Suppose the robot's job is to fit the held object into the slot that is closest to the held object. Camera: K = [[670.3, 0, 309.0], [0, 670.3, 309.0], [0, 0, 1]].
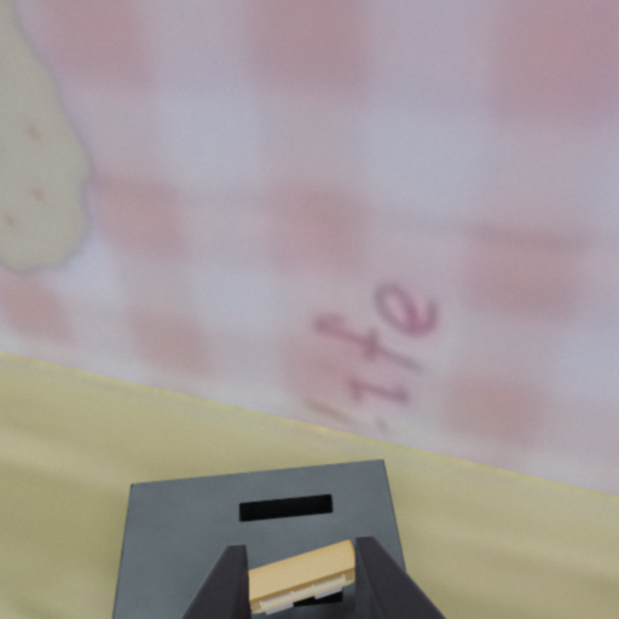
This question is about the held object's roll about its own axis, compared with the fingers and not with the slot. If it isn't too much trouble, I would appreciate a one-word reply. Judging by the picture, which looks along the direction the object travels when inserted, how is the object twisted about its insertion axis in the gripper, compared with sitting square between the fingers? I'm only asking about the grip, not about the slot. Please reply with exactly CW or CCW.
CCW
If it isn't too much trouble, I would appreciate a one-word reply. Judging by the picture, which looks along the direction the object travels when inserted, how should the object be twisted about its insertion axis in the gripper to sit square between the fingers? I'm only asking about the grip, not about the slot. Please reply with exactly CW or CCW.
CW
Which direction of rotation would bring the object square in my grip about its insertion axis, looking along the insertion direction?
Clockwise
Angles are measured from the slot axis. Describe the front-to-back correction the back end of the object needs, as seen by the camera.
Leaning away from the camera
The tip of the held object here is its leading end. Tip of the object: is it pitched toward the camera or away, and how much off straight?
Away, 11°
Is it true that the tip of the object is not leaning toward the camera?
Yes
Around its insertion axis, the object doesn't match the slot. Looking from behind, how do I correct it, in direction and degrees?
Clockwise by 11°
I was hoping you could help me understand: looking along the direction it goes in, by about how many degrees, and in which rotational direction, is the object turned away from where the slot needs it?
11° counterclockwise
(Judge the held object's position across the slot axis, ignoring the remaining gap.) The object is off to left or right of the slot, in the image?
Right
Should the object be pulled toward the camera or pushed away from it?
pushed
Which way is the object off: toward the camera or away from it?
Toward the camera, 2 mm.
